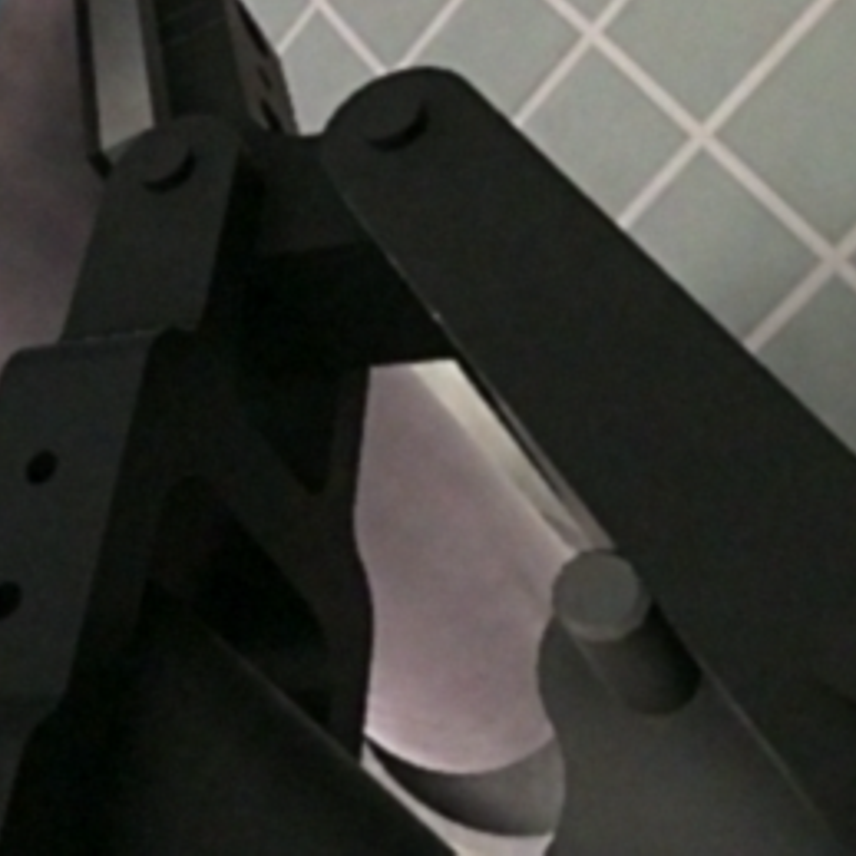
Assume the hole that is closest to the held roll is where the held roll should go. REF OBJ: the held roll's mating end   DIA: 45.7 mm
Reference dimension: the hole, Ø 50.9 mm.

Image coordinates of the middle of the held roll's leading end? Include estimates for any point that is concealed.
(454, 624)
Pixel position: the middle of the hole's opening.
(491, 666)
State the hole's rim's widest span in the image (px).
343
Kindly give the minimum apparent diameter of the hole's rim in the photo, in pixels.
292
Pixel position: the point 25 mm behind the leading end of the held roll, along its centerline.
(398, 572)
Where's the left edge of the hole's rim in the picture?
(341, 676)
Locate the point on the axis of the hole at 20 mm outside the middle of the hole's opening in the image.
(486, 642)
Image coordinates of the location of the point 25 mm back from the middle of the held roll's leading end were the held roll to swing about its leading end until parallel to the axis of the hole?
(445, 589)
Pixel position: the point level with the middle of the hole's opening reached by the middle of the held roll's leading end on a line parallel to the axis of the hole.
(459, 645)
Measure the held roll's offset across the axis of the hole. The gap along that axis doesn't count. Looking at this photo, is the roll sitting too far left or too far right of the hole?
It's sitting too far left.
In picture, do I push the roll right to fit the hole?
Yes
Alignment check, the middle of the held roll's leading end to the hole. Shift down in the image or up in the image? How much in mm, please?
4 mm down
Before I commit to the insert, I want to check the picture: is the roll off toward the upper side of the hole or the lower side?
It's off toward the upper side in the picture.
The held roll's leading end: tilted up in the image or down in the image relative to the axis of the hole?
Down
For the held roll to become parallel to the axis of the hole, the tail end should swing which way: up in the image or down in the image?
Down
